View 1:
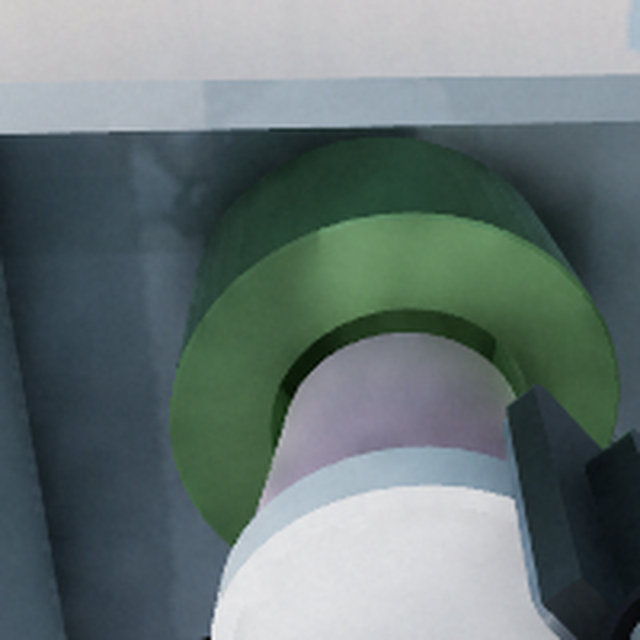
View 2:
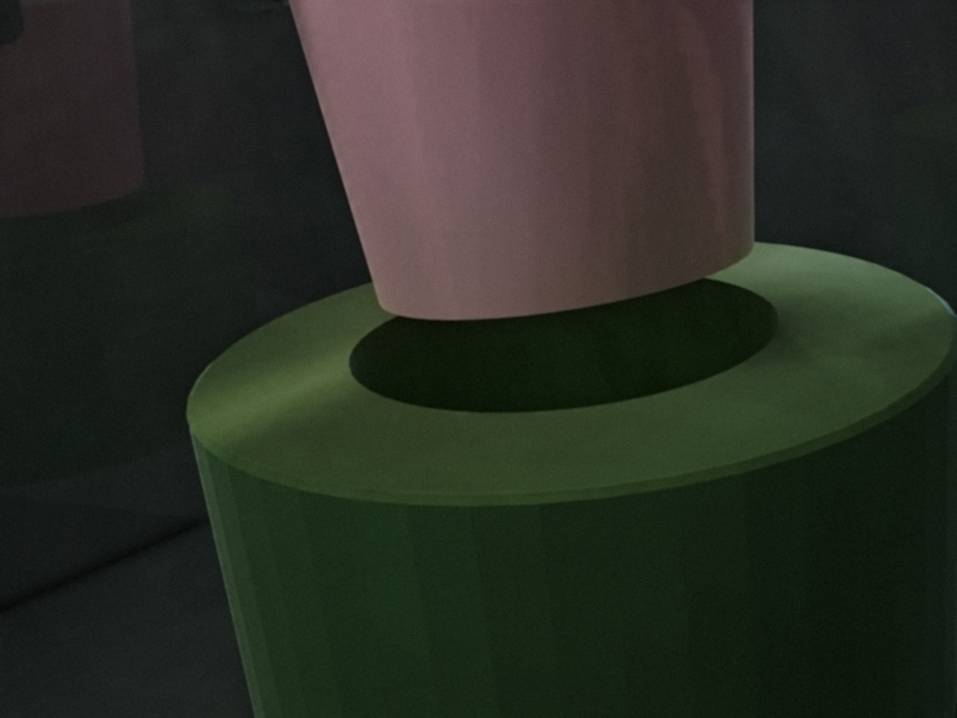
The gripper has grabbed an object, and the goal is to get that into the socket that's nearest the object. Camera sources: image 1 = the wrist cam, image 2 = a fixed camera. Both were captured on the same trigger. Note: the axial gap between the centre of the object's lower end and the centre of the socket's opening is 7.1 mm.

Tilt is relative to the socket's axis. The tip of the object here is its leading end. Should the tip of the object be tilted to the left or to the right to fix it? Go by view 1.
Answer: The tip should be tilted to the left.
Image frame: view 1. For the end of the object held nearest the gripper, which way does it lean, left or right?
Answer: left
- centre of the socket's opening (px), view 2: [559, 330]
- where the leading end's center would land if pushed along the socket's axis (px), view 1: [399, 415]
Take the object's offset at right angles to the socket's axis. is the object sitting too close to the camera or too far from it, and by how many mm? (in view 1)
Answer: too close to the camera, 2.1 mm
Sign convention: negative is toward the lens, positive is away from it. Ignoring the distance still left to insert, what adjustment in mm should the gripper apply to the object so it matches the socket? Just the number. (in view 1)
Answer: 2.1
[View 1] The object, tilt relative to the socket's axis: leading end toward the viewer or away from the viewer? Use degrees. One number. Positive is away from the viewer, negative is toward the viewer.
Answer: 1
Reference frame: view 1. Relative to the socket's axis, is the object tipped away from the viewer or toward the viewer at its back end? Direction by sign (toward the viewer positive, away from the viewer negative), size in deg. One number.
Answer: 1
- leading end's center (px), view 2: [563, 268]
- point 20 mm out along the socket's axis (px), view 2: [541, 162]
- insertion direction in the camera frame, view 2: [0.12, 0.94, 0.32]
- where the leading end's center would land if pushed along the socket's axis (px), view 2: [569, 325]
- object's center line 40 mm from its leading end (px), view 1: [415, 599]
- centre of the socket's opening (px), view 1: [401, 424]
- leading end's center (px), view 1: [404, 437]
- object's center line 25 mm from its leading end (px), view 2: [530, 51]
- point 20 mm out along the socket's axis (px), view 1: [415, 491]
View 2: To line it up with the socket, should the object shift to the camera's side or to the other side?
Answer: the camera's side
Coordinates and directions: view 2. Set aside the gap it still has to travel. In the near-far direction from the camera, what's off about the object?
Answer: It's too far from the camera.
